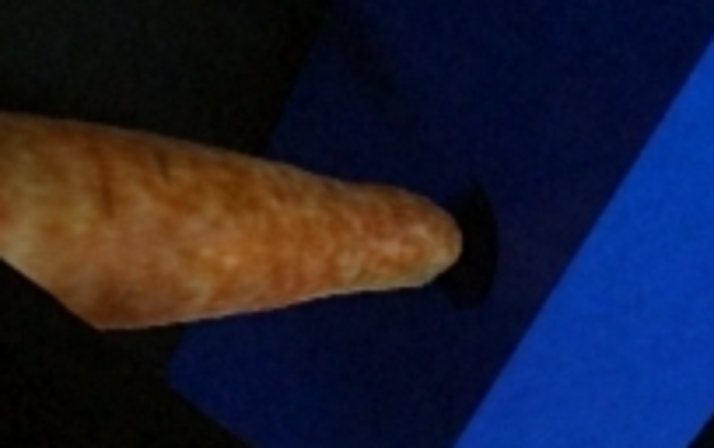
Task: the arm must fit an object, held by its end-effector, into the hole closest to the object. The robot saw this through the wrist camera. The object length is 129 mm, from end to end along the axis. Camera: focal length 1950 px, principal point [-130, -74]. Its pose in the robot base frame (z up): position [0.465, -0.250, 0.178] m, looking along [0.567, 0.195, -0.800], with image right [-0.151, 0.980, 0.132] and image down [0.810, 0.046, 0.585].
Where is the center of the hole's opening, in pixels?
[462, 240]

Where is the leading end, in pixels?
[457, 239]

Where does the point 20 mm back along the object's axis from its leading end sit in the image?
[274, 235]

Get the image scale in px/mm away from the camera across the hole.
5.0

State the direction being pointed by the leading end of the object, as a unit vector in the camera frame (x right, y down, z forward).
[0.95, 0.07, 0.29]

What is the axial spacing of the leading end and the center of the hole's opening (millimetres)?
1.4

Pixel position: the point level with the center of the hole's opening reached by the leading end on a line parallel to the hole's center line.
[471, 240]

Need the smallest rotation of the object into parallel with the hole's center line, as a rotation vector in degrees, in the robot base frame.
[4, 0, 4]

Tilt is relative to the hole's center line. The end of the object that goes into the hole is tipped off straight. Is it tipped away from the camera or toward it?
away

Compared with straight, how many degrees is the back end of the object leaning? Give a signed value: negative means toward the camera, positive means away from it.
-5.8°

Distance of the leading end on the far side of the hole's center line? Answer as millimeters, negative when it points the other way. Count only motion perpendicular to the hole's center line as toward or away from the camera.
-1.7

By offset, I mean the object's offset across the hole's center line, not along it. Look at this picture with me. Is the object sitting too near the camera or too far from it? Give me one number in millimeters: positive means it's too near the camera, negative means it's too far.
+1.7 mm

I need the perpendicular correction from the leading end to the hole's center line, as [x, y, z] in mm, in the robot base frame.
[1.2, 0.0, -1.2]

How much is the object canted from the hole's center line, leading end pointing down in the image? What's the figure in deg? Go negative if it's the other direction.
0.4
